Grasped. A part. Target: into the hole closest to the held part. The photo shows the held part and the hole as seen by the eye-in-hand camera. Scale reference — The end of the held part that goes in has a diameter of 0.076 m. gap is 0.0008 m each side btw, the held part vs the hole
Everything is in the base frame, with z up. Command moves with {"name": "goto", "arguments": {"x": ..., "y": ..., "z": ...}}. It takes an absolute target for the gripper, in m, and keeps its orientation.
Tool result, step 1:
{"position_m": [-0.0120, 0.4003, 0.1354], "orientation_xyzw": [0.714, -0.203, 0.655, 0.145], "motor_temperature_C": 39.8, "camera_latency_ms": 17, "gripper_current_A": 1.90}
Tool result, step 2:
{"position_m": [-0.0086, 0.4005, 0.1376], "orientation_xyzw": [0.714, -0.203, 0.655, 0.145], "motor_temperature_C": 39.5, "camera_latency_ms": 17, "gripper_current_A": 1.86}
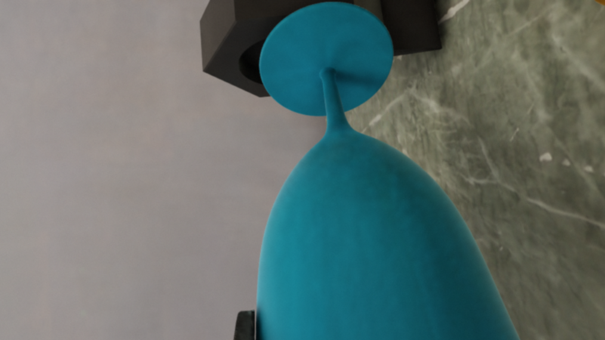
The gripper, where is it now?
[-0.0086, 0.4005, 0.1376]
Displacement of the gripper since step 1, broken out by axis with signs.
[0.0034, 0.0002, 0.0022]
